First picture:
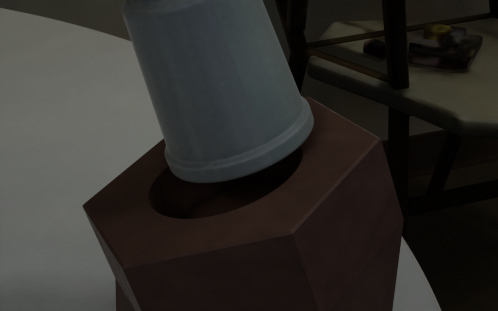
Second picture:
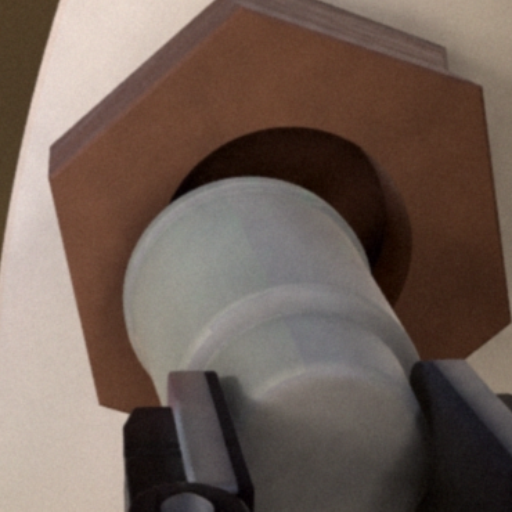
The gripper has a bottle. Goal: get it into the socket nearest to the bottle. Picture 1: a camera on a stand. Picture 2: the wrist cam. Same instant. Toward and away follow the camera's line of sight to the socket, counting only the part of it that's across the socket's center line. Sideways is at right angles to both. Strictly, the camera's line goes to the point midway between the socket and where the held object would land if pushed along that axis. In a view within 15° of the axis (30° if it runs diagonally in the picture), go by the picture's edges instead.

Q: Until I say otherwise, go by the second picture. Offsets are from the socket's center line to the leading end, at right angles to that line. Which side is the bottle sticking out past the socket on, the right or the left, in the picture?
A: left
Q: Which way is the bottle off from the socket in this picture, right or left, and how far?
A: Left, 10.4 mm
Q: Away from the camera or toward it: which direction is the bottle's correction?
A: Toward the camera.
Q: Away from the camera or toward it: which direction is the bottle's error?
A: Away from the camera.
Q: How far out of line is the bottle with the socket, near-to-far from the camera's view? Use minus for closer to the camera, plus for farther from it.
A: +2.5 mm
